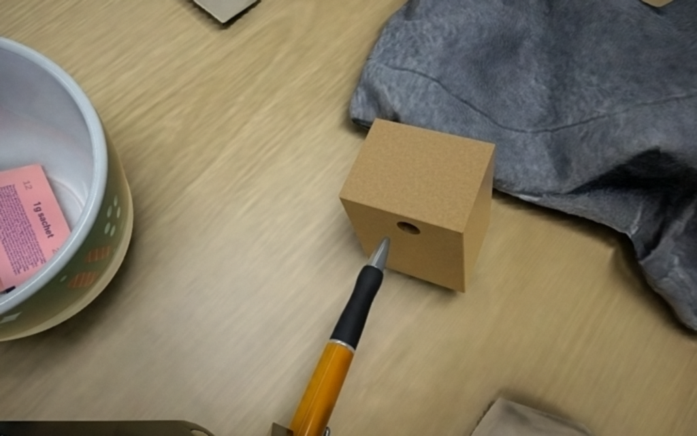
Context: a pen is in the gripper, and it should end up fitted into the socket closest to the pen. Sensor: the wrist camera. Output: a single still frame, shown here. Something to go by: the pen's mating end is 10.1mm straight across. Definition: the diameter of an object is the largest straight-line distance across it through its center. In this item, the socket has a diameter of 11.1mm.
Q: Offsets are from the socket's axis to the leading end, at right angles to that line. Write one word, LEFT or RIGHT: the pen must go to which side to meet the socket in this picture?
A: RIGHT

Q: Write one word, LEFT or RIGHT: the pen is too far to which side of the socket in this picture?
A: LEFT

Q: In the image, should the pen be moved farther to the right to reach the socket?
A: Yes

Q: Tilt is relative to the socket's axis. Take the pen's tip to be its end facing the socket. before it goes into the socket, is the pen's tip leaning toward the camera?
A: no

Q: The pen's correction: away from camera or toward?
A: Away from the camera.

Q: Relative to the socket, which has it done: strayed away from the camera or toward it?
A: toward

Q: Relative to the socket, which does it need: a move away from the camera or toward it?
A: away
